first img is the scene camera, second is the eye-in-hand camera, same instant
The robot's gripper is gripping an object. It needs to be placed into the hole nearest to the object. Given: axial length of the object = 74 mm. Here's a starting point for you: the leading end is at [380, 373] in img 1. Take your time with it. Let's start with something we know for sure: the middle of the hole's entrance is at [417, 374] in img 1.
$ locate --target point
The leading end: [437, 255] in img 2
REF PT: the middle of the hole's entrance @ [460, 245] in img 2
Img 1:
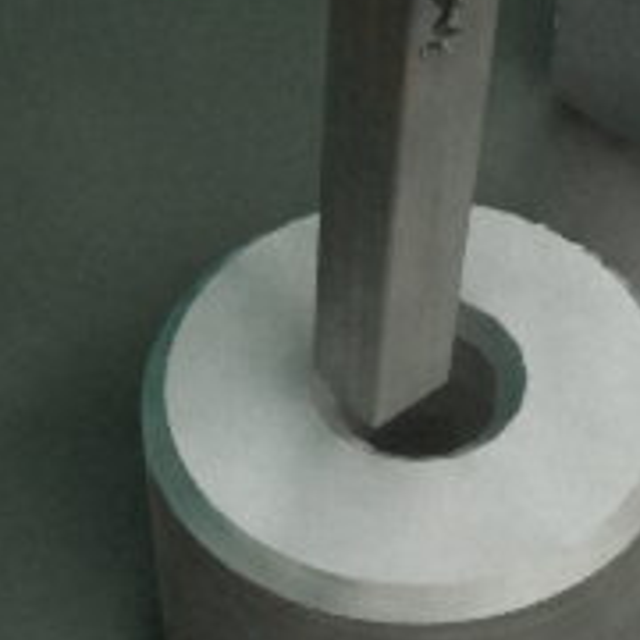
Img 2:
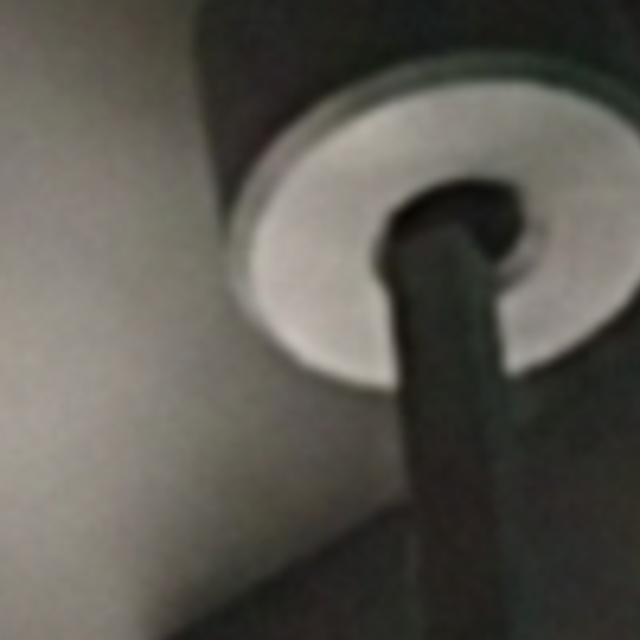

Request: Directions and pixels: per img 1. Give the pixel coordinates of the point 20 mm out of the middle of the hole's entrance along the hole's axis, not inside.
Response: [424, 196]
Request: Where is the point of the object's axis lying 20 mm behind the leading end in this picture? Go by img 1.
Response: [395, 209]
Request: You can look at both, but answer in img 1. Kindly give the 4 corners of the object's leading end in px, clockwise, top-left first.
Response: [307, 365], [387, 315], [453, 381], [372, 435]
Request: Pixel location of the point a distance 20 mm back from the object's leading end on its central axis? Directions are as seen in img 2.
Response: [457, 423]
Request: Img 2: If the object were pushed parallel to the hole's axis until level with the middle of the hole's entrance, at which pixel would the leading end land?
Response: [428, 222]
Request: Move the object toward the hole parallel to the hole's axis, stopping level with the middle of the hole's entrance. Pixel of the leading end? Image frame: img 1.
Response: [379, 410]
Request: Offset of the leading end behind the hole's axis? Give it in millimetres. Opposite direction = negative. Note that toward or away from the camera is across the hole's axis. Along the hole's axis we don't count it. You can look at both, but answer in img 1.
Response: -4
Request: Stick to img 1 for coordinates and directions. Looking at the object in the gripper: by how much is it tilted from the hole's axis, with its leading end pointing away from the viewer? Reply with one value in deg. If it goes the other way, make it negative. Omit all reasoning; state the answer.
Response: +6
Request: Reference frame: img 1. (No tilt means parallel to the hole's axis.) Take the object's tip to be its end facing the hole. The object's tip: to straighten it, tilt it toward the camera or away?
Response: Toward, by 6°.
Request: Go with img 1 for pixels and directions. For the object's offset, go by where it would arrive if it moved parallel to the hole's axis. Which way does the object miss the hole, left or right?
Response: left
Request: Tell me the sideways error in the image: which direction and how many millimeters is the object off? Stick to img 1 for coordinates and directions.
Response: Left, 3 mm
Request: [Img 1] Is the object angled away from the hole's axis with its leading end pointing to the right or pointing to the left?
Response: Left
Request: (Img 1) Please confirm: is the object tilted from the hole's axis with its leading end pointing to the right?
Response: No
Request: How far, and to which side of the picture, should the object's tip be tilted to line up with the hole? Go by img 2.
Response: 6° to the left
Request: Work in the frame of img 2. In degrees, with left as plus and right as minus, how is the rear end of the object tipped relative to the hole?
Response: +6°
